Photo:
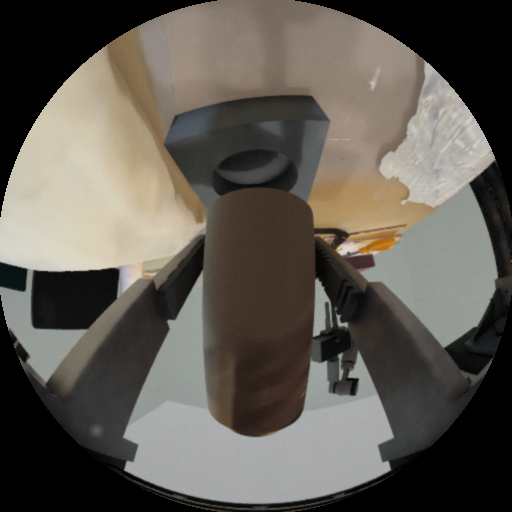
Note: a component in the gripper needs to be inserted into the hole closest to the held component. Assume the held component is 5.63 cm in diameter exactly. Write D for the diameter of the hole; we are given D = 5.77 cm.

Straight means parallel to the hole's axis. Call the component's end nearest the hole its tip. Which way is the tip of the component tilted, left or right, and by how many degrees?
Right, 6.5 degrees
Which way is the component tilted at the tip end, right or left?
Right
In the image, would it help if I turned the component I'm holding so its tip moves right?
No
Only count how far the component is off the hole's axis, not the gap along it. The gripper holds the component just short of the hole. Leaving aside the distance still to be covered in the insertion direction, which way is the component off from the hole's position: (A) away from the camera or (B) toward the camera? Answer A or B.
B
